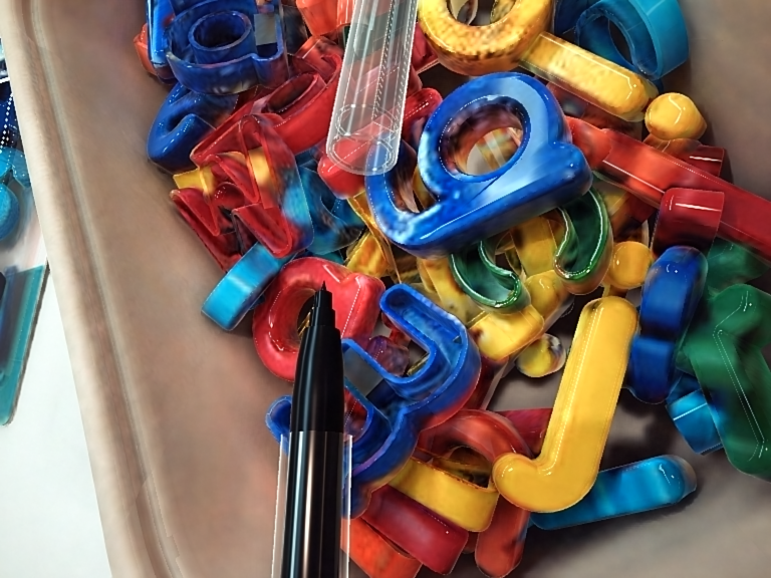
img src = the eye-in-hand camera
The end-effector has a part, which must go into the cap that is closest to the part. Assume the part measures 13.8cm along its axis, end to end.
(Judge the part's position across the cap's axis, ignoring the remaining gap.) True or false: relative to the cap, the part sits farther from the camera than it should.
False
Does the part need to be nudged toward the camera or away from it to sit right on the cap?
Away from it
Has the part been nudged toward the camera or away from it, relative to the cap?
Toward it
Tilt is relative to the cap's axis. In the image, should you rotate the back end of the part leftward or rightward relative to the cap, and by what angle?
Leftward, 7°
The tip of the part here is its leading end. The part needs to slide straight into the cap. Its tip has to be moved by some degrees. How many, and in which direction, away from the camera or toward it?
2 degrees, toward the camera.
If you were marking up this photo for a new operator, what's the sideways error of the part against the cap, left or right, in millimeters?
Left, 2.1 mm
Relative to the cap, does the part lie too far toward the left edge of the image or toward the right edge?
It lies too far toward the left edge.
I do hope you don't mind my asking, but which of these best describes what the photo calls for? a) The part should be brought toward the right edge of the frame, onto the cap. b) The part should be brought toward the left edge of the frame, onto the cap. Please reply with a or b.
a
